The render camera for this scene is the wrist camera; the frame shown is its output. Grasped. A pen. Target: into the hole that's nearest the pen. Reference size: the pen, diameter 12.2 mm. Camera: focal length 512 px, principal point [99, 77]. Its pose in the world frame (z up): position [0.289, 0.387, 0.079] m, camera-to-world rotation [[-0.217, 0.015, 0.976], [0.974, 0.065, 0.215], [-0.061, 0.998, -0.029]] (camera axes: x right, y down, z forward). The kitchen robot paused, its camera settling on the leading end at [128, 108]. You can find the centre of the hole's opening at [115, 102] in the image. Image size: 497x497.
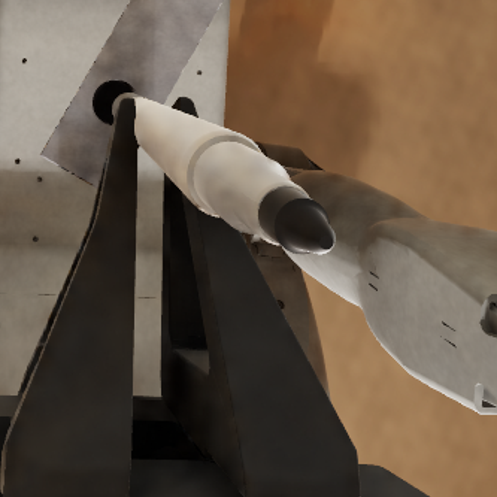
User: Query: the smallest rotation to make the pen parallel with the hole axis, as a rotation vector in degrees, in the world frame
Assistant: [0, -2, 1]
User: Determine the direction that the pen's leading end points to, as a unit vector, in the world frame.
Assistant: [0.99, 0.16, -0.04]
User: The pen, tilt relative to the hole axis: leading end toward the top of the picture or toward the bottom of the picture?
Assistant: up
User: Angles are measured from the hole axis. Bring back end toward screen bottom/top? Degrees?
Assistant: Toward screen top, 2°
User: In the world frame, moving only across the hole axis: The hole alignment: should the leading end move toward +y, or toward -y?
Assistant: -y
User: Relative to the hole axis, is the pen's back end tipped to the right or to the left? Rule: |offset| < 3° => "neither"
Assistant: neither
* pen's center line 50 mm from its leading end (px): [148, 123]
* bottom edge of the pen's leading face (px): [128, 125]
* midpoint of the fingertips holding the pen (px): [152, 103]
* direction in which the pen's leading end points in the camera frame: [-0.06, -0.02, 1.00]
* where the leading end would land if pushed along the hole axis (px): [125, 108]
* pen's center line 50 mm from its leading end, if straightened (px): [145, 115]
